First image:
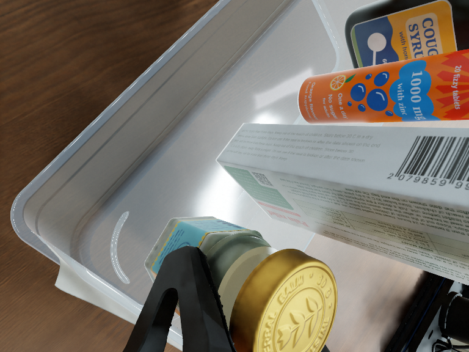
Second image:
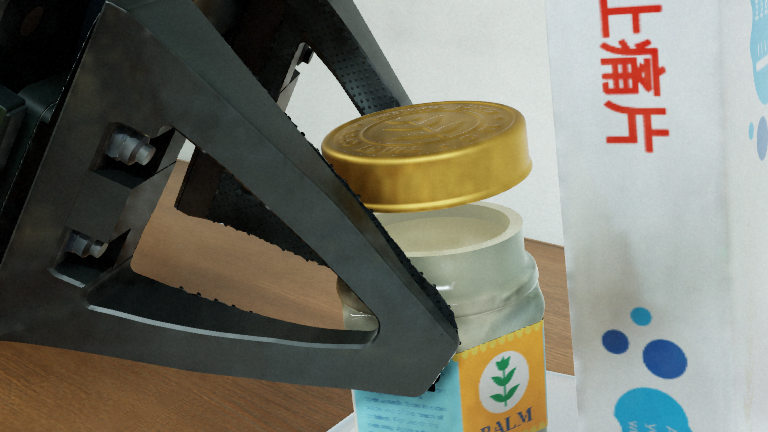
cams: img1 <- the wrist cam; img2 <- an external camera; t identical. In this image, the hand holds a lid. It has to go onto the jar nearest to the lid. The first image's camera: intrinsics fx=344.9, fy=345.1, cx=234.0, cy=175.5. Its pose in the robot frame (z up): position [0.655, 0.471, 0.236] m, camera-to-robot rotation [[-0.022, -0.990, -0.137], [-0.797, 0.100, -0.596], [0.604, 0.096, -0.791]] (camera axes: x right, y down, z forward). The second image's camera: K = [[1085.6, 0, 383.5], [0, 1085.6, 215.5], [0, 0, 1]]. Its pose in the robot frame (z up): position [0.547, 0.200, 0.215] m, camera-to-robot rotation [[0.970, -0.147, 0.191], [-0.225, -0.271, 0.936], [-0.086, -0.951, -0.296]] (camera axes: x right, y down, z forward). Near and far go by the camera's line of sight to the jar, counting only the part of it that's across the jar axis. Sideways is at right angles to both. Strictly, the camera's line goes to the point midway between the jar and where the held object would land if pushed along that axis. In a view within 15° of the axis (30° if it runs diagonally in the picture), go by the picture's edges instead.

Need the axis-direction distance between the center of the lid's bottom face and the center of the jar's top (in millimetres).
9.8 mm
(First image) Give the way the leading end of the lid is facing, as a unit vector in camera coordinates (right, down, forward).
[-0.63, -0.15, 0.76]
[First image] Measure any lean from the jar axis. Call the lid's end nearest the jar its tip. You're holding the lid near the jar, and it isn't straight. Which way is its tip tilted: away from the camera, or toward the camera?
toward
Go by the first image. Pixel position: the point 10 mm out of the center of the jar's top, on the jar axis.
[276, 307]
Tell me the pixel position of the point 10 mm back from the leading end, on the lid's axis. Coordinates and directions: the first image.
[300, 322]
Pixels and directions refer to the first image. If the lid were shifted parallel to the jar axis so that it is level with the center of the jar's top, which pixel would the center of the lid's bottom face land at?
[256, 296]
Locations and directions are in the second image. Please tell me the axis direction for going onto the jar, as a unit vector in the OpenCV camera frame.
[0.09, 0.95, 0.30]
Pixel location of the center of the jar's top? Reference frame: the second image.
[432, 225]
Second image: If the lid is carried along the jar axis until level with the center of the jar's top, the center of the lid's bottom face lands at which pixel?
[432, 226]
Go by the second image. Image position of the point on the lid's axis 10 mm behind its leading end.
[422, 128]
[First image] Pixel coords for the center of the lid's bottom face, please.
[276, 307]
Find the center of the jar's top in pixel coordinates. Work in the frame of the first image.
[256, 296]
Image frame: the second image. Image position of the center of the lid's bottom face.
[428, 177]
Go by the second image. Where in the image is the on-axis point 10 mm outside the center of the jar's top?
[428, 176]
